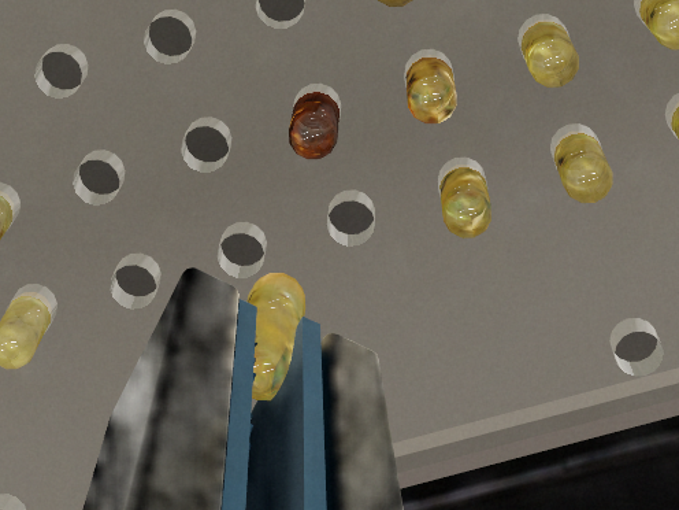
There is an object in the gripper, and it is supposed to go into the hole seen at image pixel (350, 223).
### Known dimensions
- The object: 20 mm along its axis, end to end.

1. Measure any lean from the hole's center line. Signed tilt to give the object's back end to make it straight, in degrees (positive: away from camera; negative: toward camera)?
-12°
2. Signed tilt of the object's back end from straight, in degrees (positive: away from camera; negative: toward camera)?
+12°
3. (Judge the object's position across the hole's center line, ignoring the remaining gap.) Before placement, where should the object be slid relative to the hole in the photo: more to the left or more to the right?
It should be slid more to the right.
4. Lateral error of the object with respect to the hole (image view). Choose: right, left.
Left
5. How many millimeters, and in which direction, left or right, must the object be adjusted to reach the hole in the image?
7.5 mm, right
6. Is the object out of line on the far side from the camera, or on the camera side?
On the camera side, 6.5 mm.
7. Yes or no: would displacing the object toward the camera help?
No
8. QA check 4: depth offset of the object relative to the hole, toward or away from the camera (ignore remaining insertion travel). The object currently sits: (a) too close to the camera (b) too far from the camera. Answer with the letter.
a
